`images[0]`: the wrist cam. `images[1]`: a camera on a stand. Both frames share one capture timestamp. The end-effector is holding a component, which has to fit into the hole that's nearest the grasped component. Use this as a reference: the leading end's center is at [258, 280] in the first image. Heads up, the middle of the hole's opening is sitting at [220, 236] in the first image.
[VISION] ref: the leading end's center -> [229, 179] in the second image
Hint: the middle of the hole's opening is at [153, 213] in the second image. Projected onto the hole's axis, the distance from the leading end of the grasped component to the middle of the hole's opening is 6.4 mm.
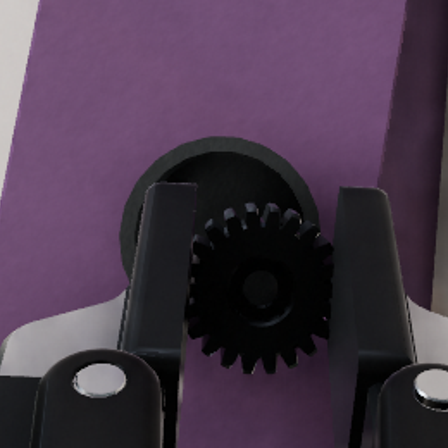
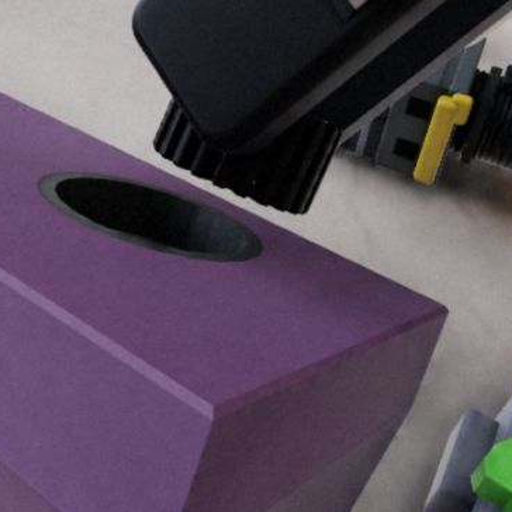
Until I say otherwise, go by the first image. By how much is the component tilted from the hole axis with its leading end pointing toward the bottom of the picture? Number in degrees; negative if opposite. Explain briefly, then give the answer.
Leading end at [258, 280]
10 mm back along its center line: [261, 289]
If it were straight, that would be at [253, 284]
The difference has a component of 5.0 px toward the bottom of the picture
At about 7.71 px/mm, that's 5.0 / 7.71 = 0.6 mm
Its tail end leans asin(0.6 / 10) = 3° that way, so its leading end points toward the top of the picture
So: -3
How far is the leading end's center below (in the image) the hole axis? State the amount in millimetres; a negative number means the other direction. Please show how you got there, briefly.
Leading end at [258, 280], hole at [220, 236]
Gap along the axis ≈ 6.4 mm
Pushed straight in, it lands at [261, 278]
Its miss has a component of 42.0 px toward the bottom of the picture
Scale that way ≈ 7.01 px/mm
Offset = 42.0 / 7.01 = 6.0 mm
So: 6.0
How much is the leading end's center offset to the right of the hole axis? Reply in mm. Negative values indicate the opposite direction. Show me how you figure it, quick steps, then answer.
Leading end at [258, 280], hole at [220, 236]
Gap along the axis ≈ 6.4 mm
Pushed straight in, it lands at [261, 278]
Its miss has a component of 41.7 px right
Scale that way ≈ 6.94 px/mm
Offset = 41.7 / 6.94 = 6.0 mm
So: 6.0
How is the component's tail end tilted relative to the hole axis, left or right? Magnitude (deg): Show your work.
Leading end at [258, 280]
10 mm back along its center line: [261, 289]
If it were straight, that would be at [253, 284]
The difference has a component of 7.6 px right
At about 7.61 px/mm, that's 7.6 / 7.61 = 1.0 mm
Its tail end leans asin(1.0 / 10) = 6° that way, so its leading end points left
So: 6° right
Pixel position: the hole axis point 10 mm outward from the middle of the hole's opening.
[213, 237]
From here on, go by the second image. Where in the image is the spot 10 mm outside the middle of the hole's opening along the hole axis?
[176, 137]
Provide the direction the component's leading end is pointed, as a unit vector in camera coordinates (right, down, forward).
[-0.40, 0.91, 0.10]
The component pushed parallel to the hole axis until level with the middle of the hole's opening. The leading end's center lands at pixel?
[214, 225]
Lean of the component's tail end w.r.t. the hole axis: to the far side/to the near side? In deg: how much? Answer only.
4° to the far side
